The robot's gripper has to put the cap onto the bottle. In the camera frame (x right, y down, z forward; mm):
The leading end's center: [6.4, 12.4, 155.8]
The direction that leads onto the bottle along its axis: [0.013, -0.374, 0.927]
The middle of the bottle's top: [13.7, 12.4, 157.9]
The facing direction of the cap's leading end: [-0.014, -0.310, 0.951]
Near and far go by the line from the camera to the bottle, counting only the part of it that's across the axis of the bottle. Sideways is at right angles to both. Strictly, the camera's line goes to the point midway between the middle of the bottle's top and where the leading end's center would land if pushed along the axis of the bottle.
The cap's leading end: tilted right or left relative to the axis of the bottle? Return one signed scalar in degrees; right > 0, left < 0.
-2
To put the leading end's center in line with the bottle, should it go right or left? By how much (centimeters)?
0.71 cm right
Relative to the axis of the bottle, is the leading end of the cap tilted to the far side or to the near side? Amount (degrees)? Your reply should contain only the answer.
4 deg to the far side
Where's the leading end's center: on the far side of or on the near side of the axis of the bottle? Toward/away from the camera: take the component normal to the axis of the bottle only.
near side
